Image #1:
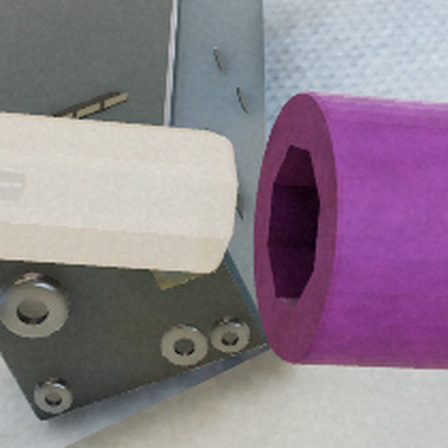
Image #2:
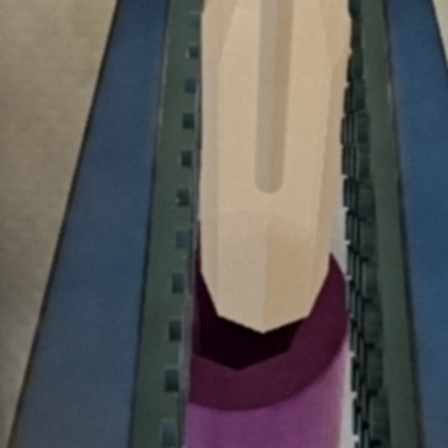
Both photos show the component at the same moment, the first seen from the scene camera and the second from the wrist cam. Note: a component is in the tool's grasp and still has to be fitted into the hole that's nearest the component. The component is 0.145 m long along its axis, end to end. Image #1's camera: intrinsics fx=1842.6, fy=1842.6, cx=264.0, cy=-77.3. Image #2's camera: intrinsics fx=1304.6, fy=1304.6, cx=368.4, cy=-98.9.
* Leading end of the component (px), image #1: (222, 201)
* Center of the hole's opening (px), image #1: (292, 225)
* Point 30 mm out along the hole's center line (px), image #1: (20, 208)
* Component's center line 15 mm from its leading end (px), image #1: (87, 191)
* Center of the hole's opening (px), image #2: (240, 305)
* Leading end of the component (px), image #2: (264, 280)
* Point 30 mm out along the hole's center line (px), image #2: (235, 175)
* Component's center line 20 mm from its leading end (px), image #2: (268, 192)
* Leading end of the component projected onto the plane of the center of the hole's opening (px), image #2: (264, 309)
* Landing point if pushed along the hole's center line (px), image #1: (286, 205)

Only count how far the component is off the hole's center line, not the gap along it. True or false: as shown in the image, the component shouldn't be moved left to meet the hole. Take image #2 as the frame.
False

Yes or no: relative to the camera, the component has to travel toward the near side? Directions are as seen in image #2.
No

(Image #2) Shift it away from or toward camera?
Away

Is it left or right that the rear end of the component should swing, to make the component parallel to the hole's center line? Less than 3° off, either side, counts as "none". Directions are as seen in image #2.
none
